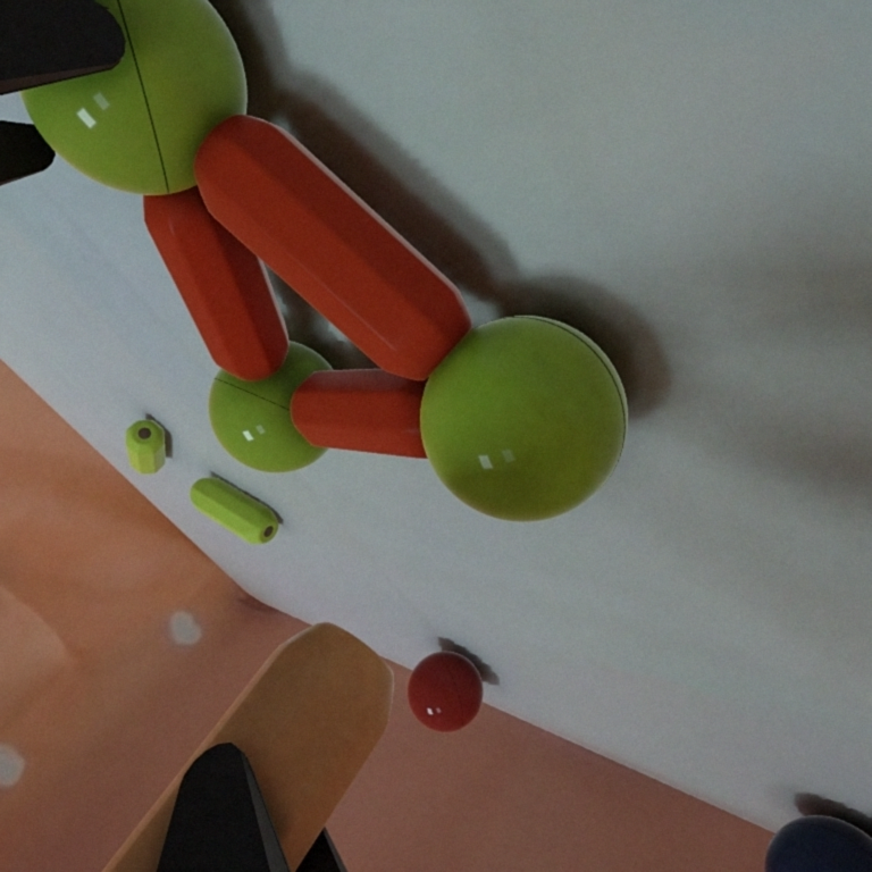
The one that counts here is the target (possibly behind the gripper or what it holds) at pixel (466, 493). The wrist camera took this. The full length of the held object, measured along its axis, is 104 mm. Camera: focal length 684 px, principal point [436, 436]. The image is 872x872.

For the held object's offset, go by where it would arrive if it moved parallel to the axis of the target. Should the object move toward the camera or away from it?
toward
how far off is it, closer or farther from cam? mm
farther, 2 mm
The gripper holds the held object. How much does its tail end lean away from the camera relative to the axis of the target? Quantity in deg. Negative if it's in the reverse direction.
-1
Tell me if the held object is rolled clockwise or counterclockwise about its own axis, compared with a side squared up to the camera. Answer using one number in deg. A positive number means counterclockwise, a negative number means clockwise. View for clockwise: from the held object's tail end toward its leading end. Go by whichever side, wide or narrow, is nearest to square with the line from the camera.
-13
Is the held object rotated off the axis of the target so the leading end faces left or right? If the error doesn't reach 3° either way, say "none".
none
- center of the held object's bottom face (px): [457, 508]
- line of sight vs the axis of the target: 65°
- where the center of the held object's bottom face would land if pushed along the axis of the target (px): [465, 497]
